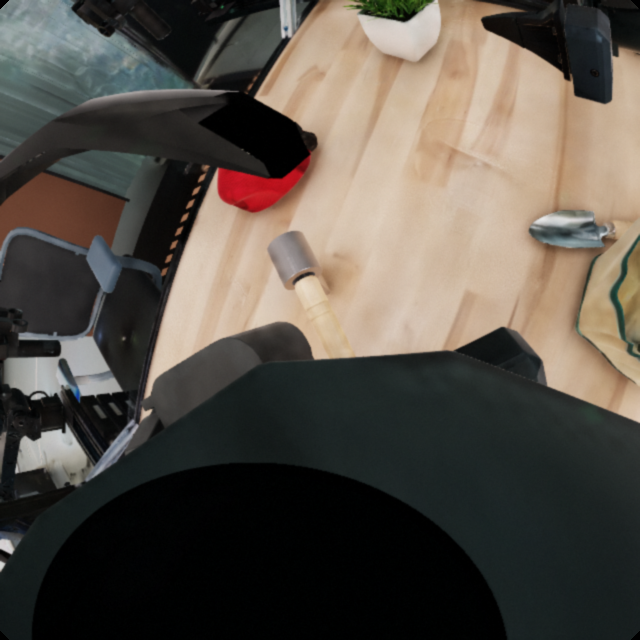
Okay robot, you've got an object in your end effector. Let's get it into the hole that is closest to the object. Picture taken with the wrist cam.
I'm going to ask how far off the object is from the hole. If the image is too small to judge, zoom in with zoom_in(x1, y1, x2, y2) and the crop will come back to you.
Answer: zoom_in(230, 250, 380, 400)
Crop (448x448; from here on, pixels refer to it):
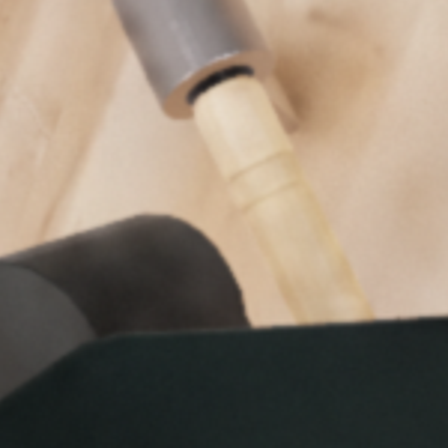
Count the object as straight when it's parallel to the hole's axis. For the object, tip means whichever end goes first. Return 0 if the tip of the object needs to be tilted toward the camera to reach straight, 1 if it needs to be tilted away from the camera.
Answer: 1
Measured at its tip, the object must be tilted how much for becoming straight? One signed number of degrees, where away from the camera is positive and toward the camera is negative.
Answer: +11°
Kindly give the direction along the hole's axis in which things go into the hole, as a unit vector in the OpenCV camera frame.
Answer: [-0.43, -0.87, 0.23]
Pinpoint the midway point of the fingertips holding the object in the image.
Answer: [366, 358]
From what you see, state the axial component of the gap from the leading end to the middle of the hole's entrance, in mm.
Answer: 5.2
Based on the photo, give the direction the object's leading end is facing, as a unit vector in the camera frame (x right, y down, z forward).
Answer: [-0.45, -0.89, 0.04]
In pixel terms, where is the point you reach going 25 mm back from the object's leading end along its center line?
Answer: [270, 186]
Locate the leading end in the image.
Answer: [220, 86]
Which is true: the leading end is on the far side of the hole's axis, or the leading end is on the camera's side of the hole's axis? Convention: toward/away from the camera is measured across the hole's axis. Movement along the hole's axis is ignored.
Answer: camera's side
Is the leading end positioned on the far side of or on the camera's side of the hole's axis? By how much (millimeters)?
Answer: 12.7 mm to the camera's side
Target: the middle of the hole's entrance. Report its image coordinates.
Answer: [220, 86]
